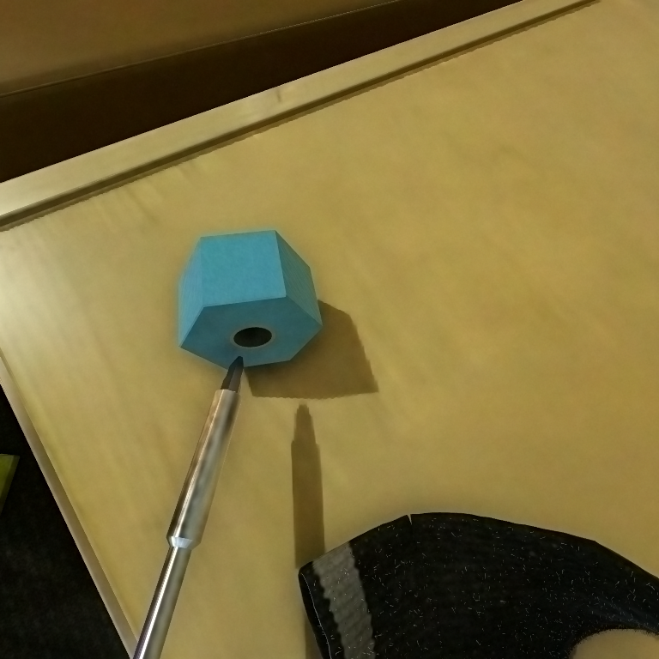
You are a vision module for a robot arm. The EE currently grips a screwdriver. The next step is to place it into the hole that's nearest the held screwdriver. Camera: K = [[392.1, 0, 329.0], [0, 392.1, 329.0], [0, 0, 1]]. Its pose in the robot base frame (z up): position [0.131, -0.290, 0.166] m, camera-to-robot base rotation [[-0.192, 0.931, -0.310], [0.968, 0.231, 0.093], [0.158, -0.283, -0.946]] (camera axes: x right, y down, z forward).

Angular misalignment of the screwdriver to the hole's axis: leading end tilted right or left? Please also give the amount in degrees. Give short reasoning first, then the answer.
Leading end at (240, 357)
50 mm back along its center line: (195, 502)
If it were straight, that would be at (253, 503)
The difference has a component of 57.9 px left
At about 3.56 px/mm, that's 57.9 / 3.56 = 16.3 mm
Its back end leans asin(16.3 / 50) = 19° that way, so its leading end points right
So: right, 19°
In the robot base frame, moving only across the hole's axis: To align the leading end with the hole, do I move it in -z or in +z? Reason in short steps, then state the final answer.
Move right ≈ 5.1 mm, along [-0.34, 0.94, -0.02]
Move away from the camera ≈ -3.6 mm, along [0.26, 0.08, -0.96]
z: 5.1 × -0.02 + -3.6 × -0.96 = 3.4 mm
So: +z
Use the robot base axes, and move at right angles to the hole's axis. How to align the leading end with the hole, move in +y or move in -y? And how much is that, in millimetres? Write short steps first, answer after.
Move right ≈ 5.1 mm, along [-0.34, 0.94, -0.02]
Move away from the camera ≈ -3.6 mm, along [0.26, 0.08, -0.96]
y: 5.1 × 0.94 + -3.6 × 0.08 = 4.5 mm
So: +y, 4.5 mm
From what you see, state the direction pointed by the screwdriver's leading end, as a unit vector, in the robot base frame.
[-0.95, -0.01, -0.32]
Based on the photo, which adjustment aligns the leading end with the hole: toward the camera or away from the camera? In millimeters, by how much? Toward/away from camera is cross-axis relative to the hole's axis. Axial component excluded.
toward, 3.6 mm
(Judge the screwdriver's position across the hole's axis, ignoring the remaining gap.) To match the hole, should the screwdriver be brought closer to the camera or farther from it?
Closer
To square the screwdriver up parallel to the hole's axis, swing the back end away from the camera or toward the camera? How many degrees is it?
away, 3°
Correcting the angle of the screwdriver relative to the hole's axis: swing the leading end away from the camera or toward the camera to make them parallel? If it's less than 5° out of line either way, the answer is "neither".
neither
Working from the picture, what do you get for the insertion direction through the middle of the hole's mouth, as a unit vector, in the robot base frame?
[-0.90, -0.33, -0.27]
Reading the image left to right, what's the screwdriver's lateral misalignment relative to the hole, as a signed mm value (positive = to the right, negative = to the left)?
-5.1 mm
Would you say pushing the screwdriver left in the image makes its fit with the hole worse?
Yes
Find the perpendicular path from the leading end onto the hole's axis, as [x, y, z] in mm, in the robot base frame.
[-2.7, 4.5, 3.3]
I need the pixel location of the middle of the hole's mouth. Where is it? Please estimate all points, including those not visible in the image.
(253, 337)
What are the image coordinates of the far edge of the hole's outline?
(253, 346)
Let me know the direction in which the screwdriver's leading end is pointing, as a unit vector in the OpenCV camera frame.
[0.13, -0.79, 0.59]
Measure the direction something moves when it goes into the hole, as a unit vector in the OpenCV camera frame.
[-0.19, -0.84, 0.51]
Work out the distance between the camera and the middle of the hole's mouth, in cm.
14.7 cm
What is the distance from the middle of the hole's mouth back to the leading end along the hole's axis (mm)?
5.8 mm
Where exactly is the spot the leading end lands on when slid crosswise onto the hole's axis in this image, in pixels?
(254, 351)
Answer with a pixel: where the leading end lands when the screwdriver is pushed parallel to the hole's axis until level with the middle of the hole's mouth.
(239, 343)
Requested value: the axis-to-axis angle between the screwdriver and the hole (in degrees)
19°
